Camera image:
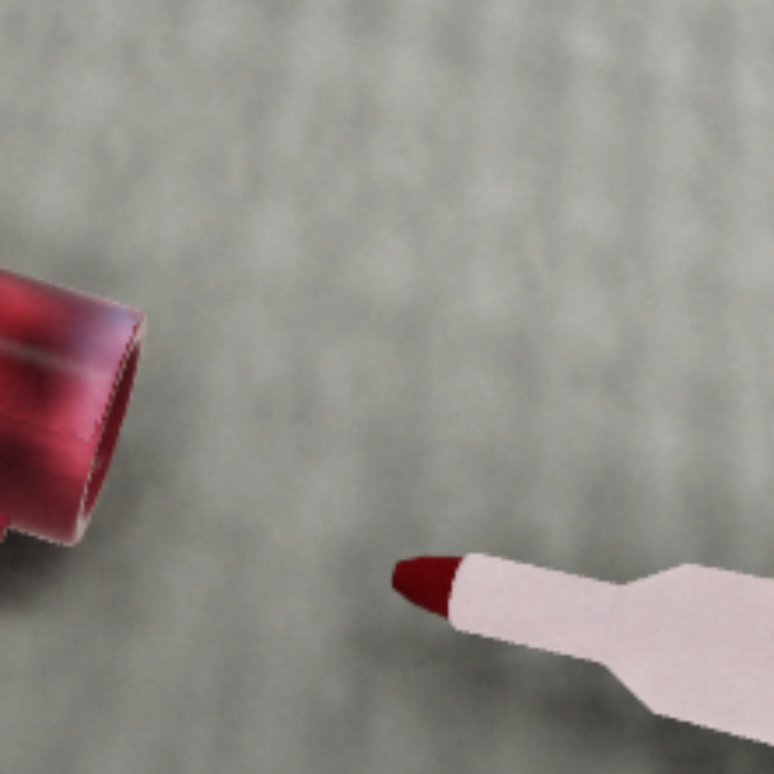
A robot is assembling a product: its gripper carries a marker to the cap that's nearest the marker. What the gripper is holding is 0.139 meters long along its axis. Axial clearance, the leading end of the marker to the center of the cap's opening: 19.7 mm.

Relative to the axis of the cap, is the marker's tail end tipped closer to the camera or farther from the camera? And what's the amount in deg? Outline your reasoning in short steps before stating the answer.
If it were straight, the marker would be seen about 95° from end-on
It's seen about 74° from end-on
Its tail end leans 95 - 74 = 21° closer to the camera, so its leading end points farther from the camera
=> closer, 21 degrees

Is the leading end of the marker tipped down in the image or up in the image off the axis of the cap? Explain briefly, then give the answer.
Leading end at (396, 575)
20 mm back along its center line: (687, 641)
If it were straight, that would be at (675, 658)
The difference has a component of 20.7 px up in the image
At about 14.83 px/mm, that's 20.7 / 14.83 = 1.4 mm
Its tail end leans asin(1.4 / 20) = 4° that way, so its leading end points down in the image
=> down

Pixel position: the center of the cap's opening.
(111, 430)

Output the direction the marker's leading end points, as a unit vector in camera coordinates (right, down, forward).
[-0.97, -0.22, 0.10]

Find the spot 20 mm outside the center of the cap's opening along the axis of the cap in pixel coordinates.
(417, 524)

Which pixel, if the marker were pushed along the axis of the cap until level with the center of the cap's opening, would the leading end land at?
(96, 485)

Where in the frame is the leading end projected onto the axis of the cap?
(413, 523)

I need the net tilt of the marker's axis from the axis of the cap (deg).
21 degrees
